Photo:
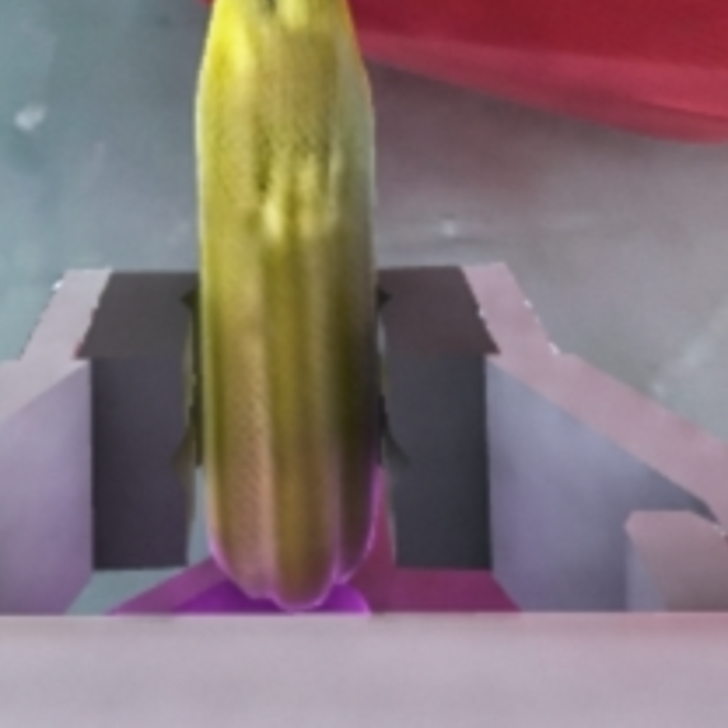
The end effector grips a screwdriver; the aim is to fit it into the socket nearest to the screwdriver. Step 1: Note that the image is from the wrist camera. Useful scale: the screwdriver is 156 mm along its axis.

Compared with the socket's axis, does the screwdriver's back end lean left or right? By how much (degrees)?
right, 3.9°

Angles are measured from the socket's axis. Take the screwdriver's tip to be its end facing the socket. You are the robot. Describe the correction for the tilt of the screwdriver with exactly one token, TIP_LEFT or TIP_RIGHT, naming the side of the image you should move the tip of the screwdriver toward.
TIP_RIGHT

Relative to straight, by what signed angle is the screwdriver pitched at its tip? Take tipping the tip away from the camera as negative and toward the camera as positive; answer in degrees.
-21.5°

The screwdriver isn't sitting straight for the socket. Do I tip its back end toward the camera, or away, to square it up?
Away

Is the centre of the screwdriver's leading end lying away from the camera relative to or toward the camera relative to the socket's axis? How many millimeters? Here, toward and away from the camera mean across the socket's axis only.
away, 6.0 mm

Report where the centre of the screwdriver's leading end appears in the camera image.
x=290, y=546

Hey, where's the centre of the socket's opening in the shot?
x=259, y=637

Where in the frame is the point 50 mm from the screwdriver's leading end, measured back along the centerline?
x=277, y=63

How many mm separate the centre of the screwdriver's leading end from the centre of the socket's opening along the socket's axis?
3.7 mm

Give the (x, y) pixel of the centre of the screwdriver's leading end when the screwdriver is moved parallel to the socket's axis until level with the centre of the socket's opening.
x=294, y=593
